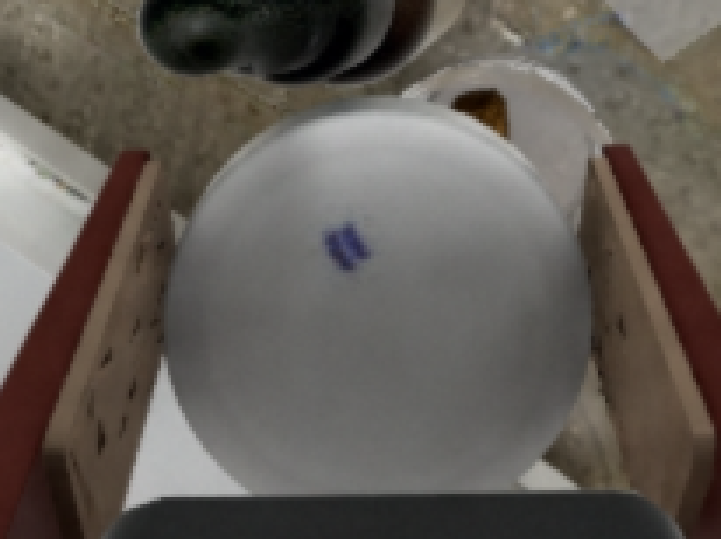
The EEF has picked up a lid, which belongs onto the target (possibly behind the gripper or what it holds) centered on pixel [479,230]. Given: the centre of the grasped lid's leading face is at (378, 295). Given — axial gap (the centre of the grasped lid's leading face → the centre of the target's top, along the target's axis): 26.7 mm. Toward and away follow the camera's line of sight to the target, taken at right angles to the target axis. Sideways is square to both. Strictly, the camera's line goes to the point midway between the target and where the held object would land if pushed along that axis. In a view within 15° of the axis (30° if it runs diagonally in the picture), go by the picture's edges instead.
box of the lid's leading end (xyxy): [175, 94, 578, 491]
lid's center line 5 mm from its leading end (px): (378, 311)
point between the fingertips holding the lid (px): (377, 219)
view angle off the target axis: 20.5 degrees
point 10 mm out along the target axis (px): (473, 253)
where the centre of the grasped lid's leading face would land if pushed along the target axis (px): (413, 226)
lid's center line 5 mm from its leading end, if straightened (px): (370, 311)
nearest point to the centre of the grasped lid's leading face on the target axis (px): (459, 301)
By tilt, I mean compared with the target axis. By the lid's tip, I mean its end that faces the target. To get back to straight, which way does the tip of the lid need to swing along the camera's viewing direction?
Toward the camera
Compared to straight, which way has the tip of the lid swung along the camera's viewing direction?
Away from the camera
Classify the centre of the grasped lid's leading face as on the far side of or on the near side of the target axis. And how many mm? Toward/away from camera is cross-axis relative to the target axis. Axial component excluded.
4 mm to the far side
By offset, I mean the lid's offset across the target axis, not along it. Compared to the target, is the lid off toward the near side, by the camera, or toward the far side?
Toward the far side, 4 mm.
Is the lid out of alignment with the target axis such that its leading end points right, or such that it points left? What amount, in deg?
12.1 degrees left
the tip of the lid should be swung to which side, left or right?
right
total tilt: 13.1 degrees
